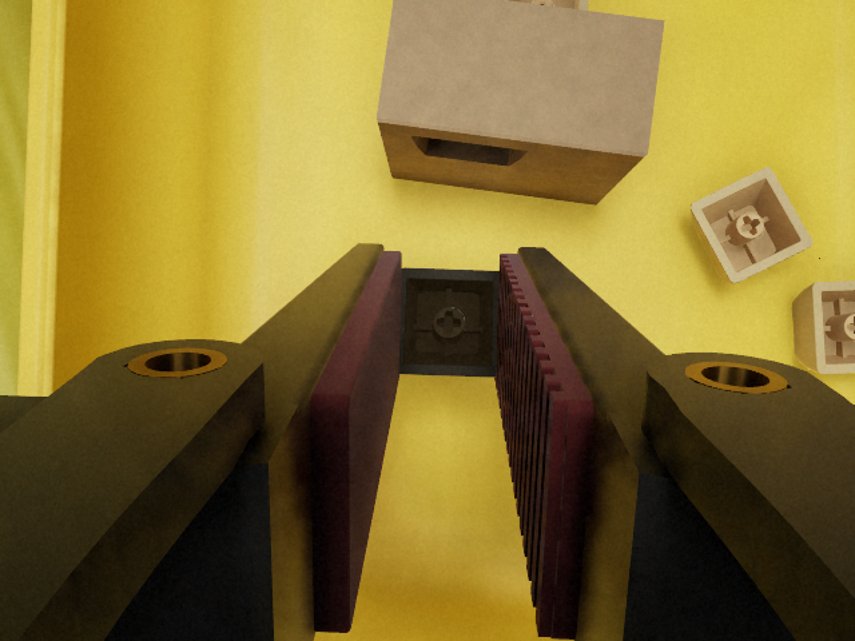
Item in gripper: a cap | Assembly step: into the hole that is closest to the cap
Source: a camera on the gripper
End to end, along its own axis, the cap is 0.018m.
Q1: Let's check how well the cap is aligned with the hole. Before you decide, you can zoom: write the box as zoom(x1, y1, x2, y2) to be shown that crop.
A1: zoom(320, 30, 690, 400)
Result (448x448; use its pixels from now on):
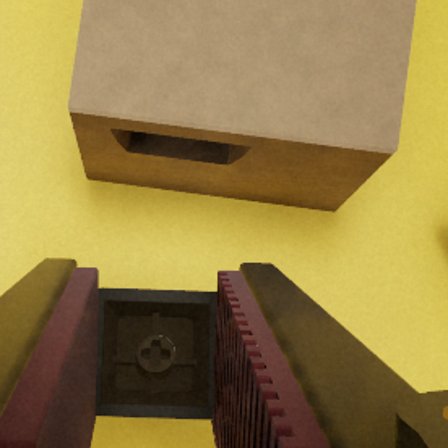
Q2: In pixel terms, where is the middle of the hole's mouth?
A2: x=179, y=148
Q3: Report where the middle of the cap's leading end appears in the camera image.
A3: x=156, y=297
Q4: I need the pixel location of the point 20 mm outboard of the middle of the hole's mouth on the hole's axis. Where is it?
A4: x=160, y=284
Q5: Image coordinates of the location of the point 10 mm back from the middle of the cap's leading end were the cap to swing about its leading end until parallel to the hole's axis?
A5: x=147, y=366
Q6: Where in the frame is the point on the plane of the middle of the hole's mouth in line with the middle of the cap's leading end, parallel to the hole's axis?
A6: x=177, y=148
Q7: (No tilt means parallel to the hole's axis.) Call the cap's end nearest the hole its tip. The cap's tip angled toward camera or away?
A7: away
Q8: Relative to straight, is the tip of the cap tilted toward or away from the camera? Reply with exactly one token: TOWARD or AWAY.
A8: AWAY
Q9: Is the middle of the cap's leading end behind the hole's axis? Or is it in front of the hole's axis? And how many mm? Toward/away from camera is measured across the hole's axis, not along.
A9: 0.2 mm behind
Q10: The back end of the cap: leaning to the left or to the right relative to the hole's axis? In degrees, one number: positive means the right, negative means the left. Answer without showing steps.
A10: 6
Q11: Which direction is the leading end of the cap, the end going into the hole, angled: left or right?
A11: left
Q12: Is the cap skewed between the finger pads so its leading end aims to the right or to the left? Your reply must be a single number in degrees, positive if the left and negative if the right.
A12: 0
